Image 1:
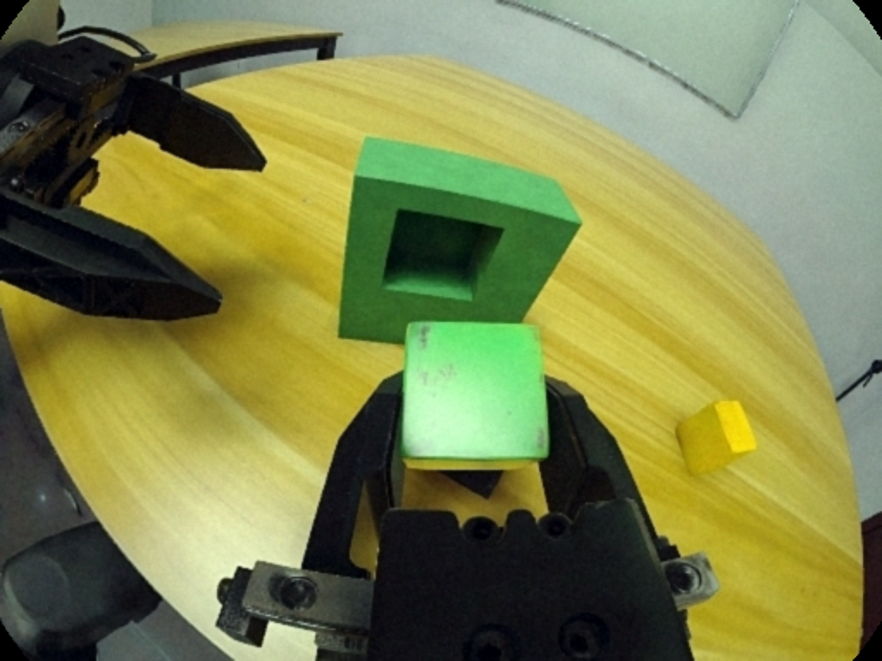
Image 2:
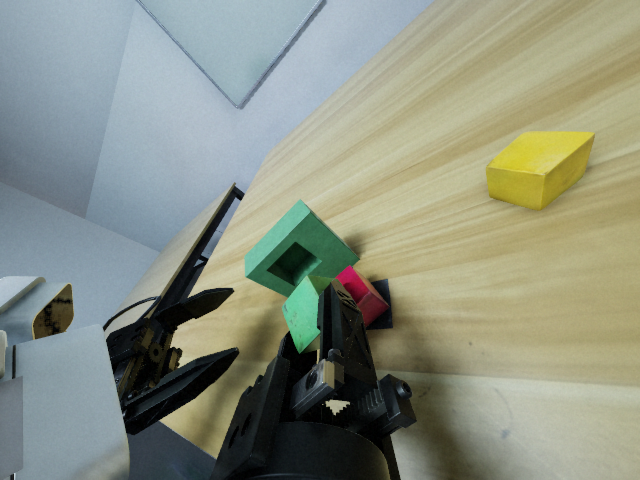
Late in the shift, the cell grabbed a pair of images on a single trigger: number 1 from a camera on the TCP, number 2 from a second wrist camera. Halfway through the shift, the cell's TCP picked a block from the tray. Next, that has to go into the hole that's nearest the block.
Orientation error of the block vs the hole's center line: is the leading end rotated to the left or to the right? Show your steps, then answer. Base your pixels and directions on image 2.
Leading end at [310, 292]
10 mm back along its center line: [315, 301]
If it were straight, that would be at [314, 300]
The difference has a component of 1.1 px to the right
At about 1.21 px/mm, that's 1.1 / 1.21 = 0.9 mm
Its tail end leans asin(0.9 / 10) = 5° that way, so its leading end points to the left
Final answer: left

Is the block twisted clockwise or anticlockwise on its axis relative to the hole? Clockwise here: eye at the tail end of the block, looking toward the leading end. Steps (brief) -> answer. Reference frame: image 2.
Across its leading end, its midline runs from [298, 306] to [323, 276]
Matched to the hole, that would run from [294, 306] to [326, 277]
So it's rolled about 14° anticlockwise
Final answer: anticlockwise

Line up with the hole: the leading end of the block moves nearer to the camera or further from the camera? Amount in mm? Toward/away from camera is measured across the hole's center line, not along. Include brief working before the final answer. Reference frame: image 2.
Image 2: leading end at [310, 292], hole at [295, 265]
Image 1: leading end at [468, 347], hole at [439, 259]
Let g be the gap along the axis, d the offset away from image 2's camera, and s the offset to the right in image 2
s ≈ 4.0 mm
In image 2 it looks 26.3 mm out along the axis: 0.64 g + 0.77 d - 0.01 s = 26.3
In image 1 it looks 6.9 mm across the axis (right is positive): -0.73 d + 0.68 s = 6.9
Solving: g = 48.0 mm, d = -5.7 mm
Final answer: 5.7 mm further

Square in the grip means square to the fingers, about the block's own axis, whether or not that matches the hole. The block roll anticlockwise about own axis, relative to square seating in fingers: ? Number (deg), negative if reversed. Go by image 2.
-1

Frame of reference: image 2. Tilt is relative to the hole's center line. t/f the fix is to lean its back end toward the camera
true
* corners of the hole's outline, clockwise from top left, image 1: [397, 208], [505, 228], [472, 300], [380, 288]
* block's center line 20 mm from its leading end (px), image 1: [469, 405]
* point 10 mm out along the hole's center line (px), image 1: [441, 275]
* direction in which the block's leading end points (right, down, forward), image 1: [0.02, -0.90, 0.43]
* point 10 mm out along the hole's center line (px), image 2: [297, 271]
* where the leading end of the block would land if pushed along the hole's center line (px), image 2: [297, 260]
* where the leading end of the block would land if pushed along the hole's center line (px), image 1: [455, 256]

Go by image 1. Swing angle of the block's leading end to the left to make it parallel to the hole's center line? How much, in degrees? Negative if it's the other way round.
+6

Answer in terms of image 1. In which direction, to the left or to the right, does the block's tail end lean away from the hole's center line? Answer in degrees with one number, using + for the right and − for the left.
-6
